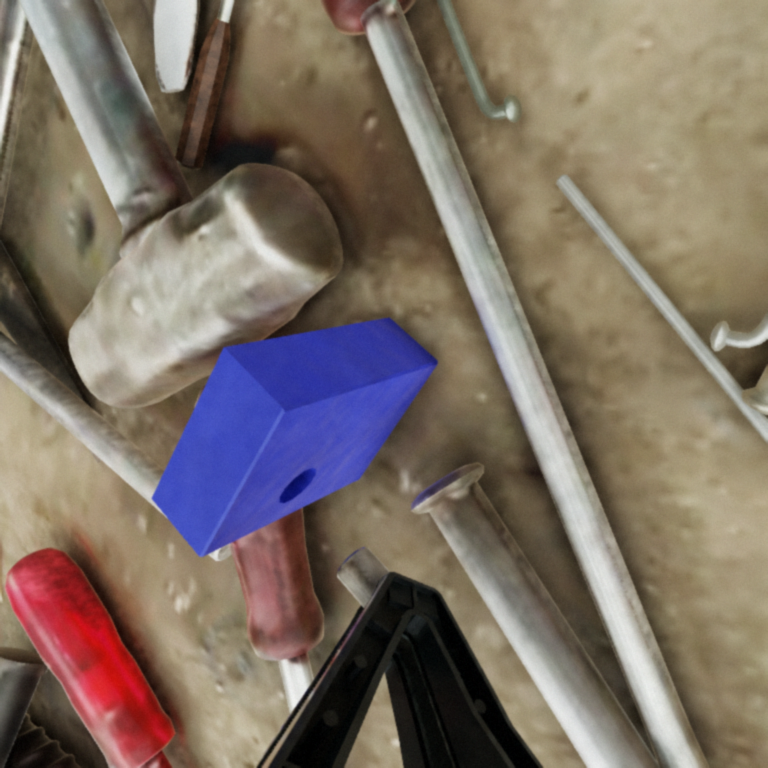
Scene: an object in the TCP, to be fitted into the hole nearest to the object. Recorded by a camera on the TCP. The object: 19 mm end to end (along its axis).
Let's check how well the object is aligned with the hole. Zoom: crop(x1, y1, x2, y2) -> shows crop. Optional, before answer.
crop(220, 430, 410, 620)
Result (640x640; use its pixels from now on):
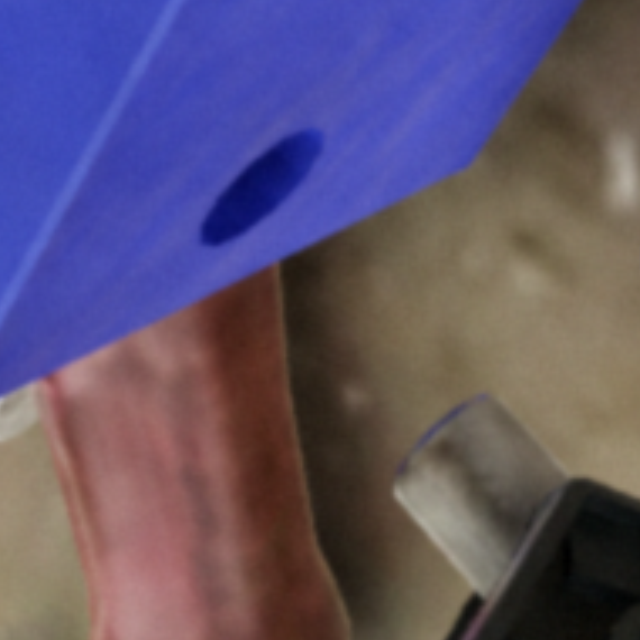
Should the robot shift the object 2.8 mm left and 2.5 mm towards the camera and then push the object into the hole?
No. That move goes the wrong way. Swing the object's tail end 4° away from the camera, pivoting on its leading end. Shift the object 2.8 mm right and 2.5 mm towards the camera. Then push it straight in.
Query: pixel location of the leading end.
(442, 439)
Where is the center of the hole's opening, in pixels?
(263, 187)
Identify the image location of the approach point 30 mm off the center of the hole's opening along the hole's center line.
(545, 491)
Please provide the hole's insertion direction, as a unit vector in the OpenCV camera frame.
[-0.69, -0.65, 0.32]
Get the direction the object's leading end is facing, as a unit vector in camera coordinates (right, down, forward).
[-0.66, -0.64, 0.39]
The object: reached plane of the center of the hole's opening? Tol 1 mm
no
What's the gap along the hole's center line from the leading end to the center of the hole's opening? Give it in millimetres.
21.9 mm
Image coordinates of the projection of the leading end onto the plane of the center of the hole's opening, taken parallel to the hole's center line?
(242, 221)
